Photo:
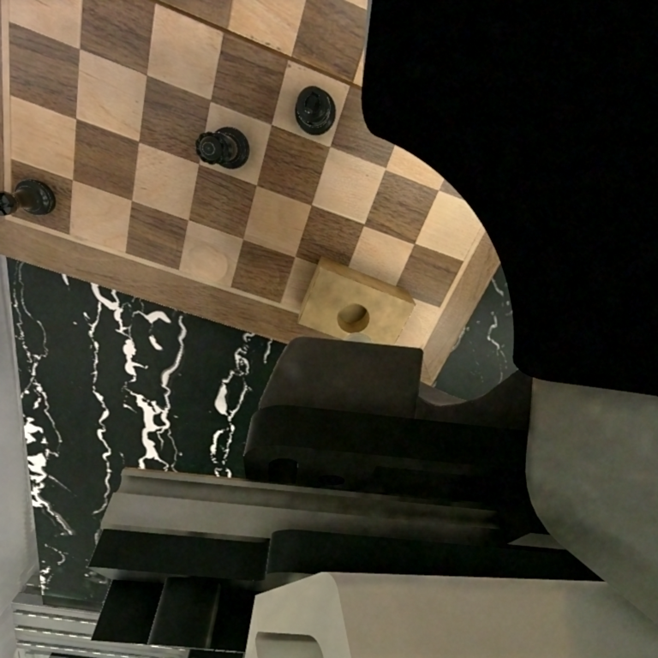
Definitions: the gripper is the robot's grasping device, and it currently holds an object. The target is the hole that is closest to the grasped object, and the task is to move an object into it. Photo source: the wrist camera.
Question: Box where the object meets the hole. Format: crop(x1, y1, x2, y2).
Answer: crop(300, 280, 410, 390)
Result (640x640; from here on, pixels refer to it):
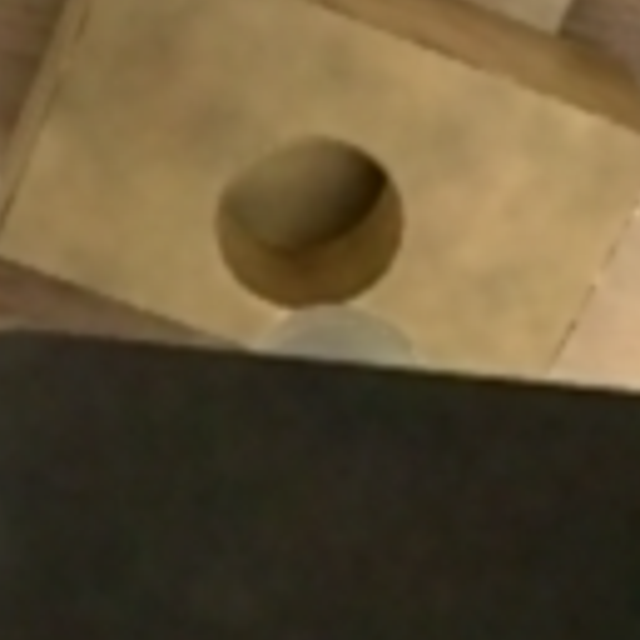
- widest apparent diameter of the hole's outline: 190 px
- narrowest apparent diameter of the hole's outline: 174 px
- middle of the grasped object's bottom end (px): (333, 396)
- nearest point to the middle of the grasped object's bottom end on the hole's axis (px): (334, 376)
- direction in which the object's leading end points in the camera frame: [-0.01, -0.31, 0.95]
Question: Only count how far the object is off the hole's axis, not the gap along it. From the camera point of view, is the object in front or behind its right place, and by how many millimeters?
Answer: Behind, 2 mm
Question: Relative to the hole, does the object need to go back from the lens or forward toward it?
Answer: Forward toward the lens, 2 mm.
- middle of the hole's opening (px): (309, 225)
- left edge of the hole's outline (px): (216, 240)
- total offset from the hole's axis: 2 mm
